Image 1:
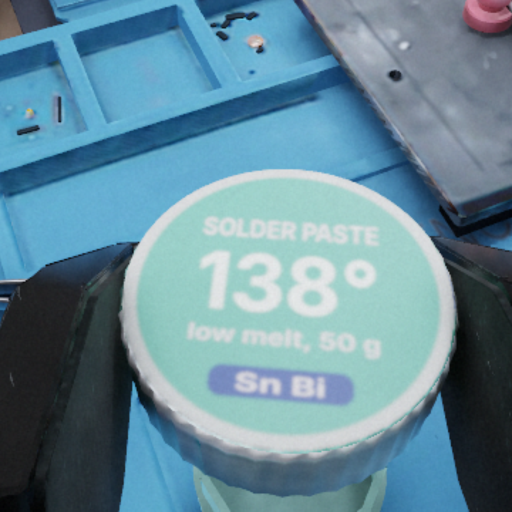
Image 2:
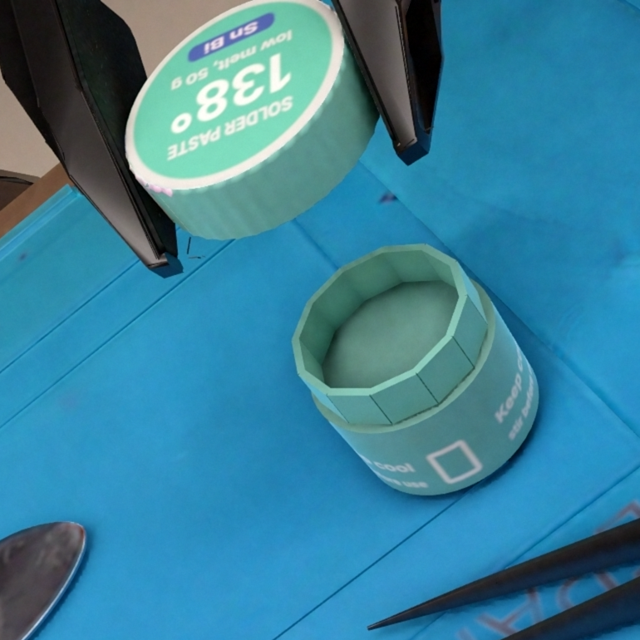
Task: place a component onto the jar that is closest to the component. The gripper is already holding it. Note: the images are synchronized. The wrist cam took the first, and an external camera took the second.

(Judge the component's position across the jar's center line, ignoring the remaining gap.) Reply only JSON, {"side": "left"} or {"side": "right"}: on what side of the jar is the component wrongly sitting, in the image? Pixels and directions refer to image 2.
{"side": "right"}
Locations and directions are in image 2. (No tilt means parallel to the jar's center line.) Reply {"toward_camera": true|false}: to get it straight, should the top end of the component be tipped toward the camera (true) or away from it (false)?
{"toward_camera": false}
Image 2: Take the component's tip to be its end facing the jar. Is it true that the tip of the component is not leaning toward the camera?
Yes
